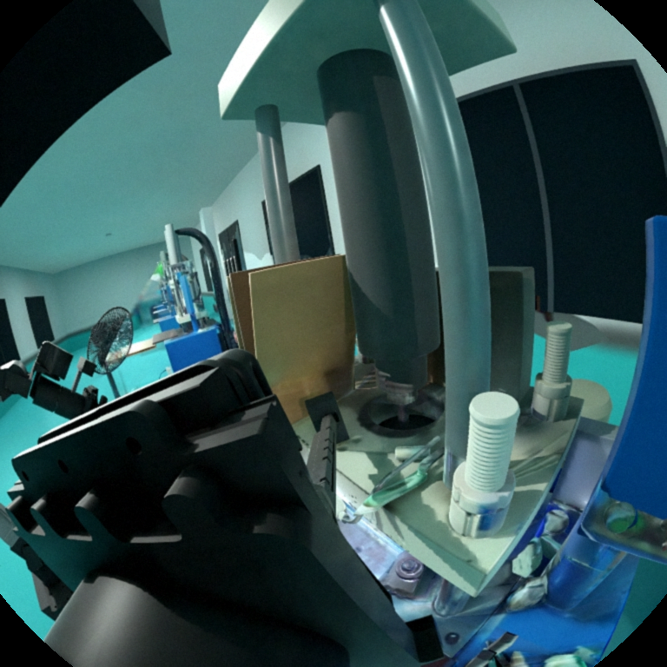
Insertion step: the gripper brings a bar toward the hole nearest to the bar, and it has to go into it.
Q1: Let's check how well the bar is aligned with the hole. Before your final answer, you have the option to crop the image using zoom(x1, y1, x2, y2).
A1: zoom(270, 380, 370, 480)
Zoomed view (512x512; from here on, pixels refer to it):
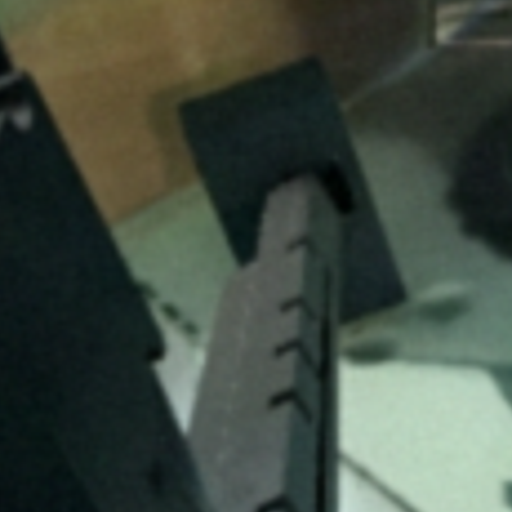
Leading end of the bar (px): (304, 205)
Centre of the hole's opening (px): (318, 194)
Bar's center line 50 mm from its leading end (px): (298, 274)
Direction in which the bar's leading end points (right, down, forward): [0.01, 0.02, 1.00]
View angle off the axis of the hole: 33°
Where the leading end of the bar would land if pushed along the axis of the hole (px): (297, 186)
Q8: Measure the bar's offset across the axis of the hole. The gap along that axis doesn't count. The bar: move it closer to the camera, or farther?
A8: Farther
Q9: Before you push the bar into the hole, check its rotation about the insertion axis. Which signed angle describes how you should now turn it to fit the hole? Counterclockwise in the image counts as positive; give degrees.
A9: -12°
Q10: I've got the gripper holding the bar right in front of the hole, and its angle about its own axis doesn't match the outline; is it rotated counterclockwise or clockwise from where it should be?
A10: It's rotated 12° counterclockwise from where it should be.
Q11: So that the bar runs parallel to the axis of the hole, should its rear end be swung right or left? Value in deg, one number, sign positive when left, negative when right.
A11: -6
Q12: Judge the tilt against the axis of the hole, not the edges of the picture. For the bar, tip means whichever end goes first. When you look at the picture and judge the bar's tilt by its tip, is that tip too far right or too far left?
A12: The tip is too far right.
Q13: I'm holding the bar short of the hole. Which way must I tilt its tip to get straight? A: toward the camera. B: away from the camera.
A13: A
